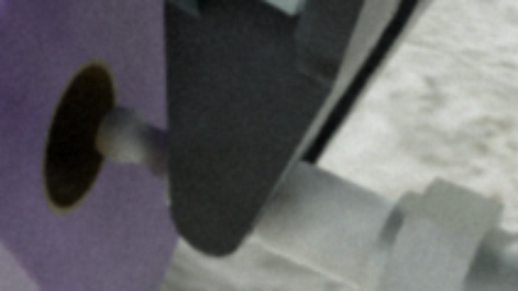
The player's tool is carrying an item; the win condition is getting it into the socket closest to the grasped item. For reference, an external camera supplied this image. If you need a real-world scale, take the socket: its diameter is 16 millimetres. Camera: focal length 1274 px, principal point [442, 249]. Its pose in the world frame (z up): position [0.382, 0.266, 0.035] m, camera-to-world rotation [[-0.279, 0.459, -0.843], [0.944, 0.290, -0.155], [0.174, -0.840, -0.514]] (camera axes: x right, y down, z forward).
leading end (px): [109, 129]
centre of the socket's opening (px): [81, 136]
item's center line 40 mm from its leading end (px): [437, 270]
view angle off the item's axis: 66°
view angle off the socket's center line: 67°
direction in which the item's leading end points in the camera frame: [-0.91, -0.39, 0.14]
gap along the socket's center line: 1.4 mm
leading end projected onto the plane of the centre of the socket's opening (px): [97, 125]
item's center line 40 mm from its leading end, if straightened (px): [455, 223]
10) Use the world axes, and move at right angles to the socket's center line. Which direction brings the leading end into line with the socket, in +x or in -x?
+x
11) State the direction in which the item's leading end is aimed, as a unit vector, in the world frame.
[-0.04, -0.99, 0.10]
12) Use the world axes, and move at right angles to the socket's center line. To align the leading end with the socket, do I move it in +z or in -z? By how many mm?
+z, 0.4 mm
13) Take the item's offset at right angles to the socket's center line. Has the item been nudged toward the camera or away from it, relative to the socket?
Away from it
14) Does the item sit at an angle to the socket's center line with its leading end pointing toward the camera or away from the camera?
away
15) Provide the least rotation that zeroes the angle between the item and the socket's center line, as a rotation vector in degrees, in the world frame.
[6, 0, 6]
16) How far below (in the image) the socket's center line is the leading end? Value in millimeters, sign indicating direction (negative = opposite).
-1.6
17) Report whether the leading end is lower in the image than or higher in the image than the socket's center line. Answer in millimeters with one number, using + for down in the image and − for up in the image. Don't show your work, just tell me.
-1.6
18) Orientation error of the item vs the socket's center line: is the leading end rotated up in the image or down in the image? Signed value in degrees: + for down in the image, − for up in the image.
-8
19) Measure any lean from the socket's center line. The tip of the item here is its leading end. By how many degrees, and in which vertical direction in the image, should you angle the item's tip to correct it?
8° down
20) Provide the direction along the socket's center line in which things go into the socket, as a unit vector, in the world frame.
[0.06, -1.00, 0.00]
